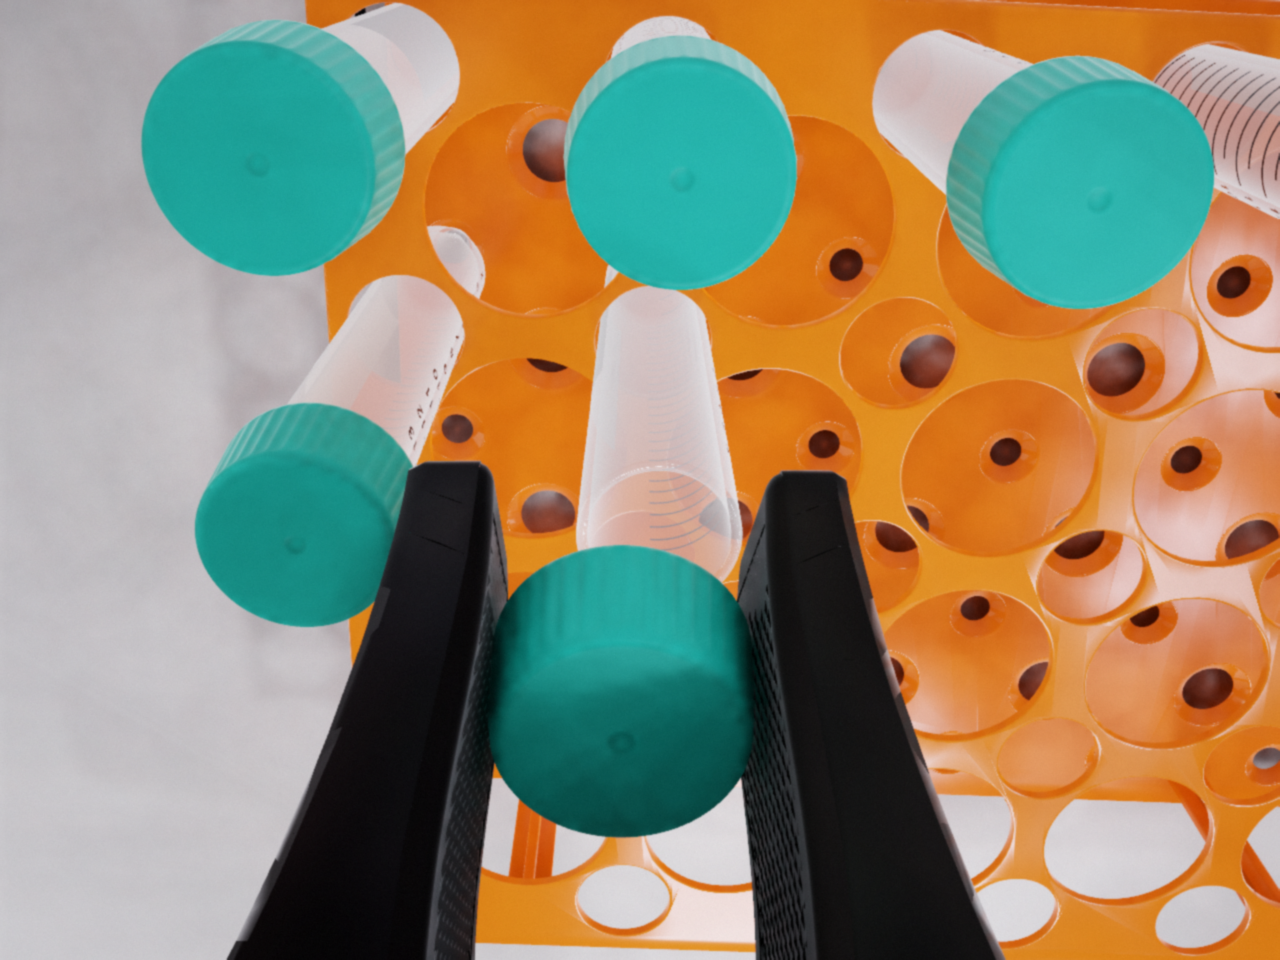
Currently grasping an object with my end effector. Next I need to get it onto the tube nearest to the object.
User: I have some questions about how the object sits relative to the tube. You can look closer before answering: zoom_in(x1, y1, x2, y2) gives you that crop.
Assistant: zoom_in(380, 310, 940, 870)
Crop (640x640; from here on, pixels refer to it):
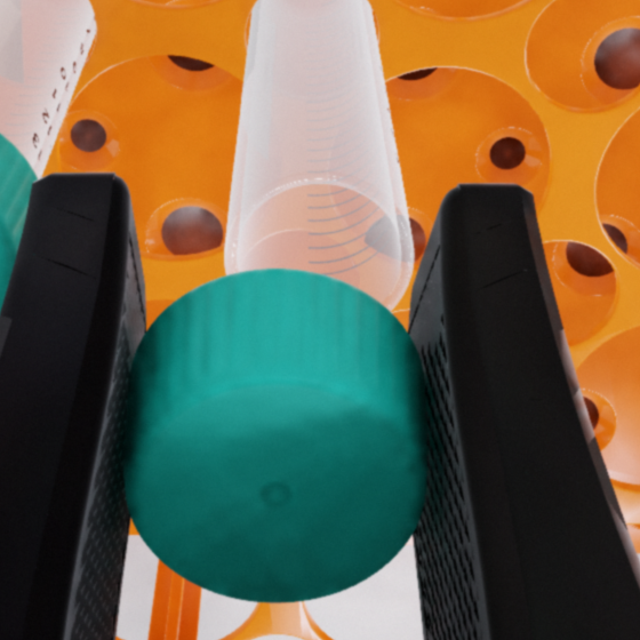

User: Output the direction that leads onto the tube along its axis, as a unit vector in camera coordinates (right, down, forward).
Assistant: [0.00, -0.43, 0.90]

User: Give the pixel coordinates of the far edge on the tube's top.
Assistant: (318, 341)

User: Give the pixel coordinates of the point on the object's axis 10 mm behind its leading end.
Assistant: (275, 484)

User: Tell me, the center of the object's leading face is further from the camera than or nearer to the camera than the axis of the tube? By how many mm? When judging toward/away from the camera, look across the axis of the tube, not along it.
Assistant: 0 mm

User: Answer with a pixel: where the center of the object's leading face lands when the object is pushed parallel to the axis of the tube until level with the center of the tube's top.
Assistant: (280, 254)

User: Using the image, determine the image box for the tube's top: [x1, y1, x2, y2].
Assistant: [223, 173, 412, 341]

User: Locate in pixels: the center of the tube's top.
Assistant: (319, 258)

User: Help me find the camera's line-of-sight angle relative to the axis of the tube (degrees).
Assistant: 28.2

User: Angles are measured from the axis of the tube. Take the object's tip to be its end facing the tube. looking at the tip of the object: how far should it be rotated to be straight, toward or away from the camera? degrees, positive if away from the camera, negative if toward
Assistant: +3.2°

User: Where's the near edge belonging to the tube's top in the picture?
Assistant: (319, 171)

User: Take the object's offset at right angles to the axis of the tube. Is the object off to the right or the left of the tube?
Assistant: It's off to the left.

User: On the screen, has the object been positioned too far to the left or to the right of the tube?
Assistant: It has been positioned too far to the left.

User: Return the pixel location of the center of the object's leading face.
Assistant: (277, 391)

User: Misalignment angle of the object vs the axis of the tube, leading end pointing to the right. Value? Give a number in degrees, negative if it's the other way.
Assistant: -0.3

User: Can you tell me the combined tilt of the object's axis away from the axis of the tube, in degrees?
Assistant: 3.2
